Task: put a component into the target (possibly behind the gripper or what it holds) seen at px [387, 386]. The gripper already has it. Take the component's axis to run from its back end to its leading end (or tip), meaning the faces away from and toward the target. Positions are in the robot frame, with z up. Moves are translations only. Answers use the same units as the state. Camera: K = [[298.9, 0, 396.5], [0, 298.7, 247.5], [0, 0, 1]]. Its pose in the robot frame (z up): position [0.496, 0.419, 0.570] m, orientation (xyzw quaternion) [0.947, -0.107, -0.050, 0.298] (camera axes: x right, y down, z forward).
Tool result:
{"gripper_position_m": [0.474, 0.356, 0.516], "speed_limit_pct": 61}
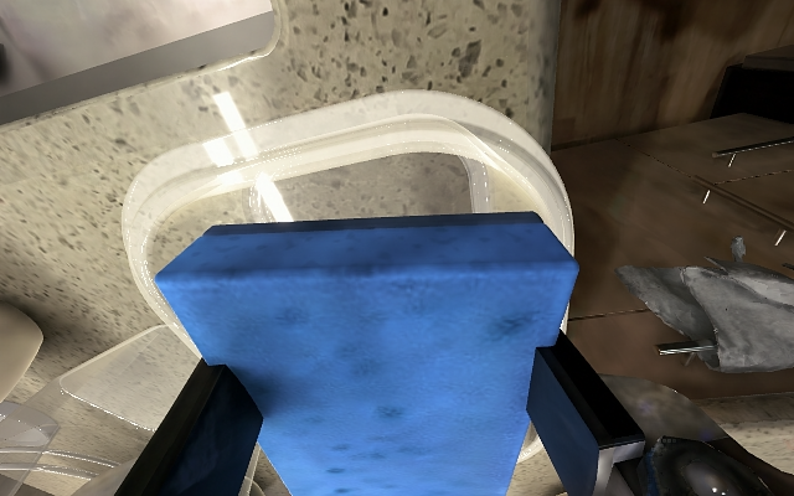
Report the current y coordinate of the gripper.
0.356
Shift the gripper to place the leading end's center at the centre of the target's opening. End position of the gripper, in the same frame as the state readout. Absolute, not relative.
[0.467, 0.332, 0.507]
